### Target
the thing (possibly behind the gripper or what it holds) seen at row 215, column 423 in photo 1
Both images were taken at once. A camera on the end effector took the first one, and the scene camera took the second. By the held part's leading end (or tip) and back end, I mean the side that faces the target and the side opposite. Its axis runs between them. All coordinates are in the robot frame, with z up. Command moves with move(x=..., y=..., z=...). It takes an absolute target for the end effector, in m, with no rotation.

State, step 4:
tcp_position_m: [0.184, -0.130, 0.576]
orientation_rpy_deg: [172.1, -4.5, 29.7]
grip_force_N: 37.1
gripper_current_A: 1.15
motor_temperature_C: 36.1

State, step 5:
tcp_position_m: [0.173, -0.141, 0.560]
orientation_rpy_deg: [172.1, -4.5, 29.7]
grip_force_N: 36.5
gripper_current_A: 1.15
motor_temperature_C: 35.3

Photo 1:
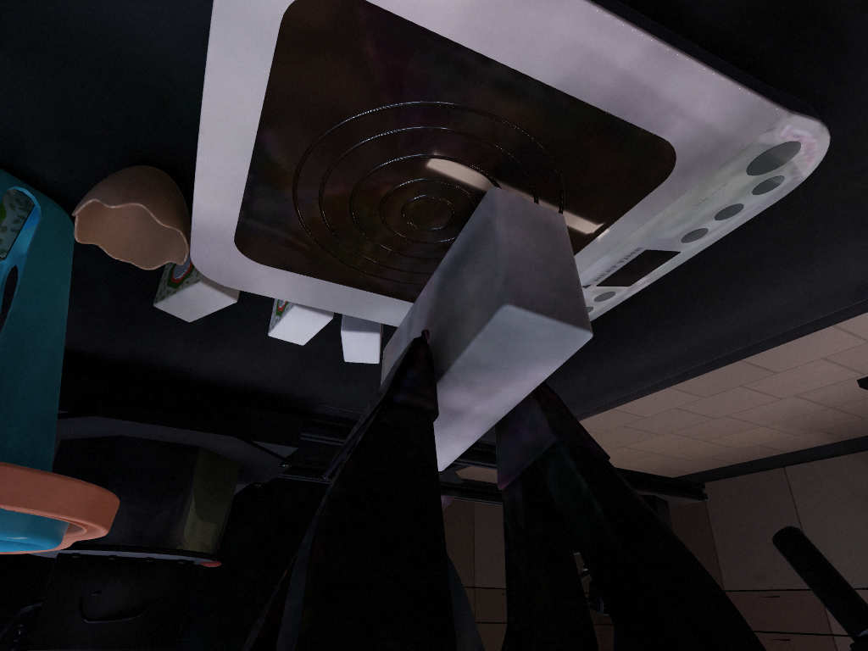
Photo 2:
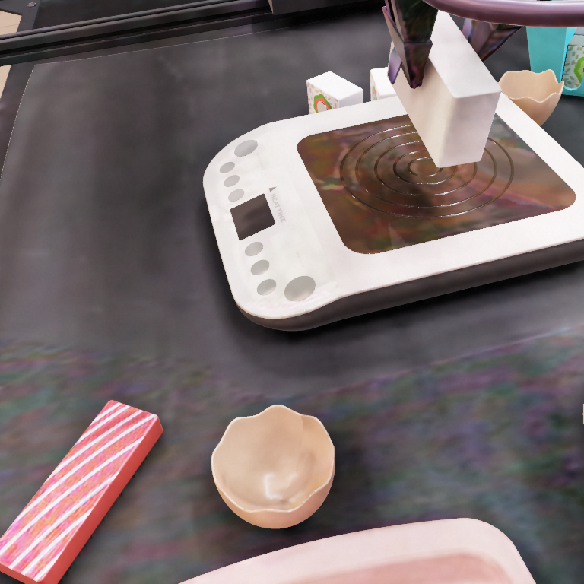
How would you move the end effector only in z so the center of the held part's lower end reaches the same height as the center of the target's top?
move(x=0.173, y=-0.141, z=0.523)
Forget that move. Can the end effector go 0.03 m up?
move(x=0.173, y=-0.141, z=0.590)
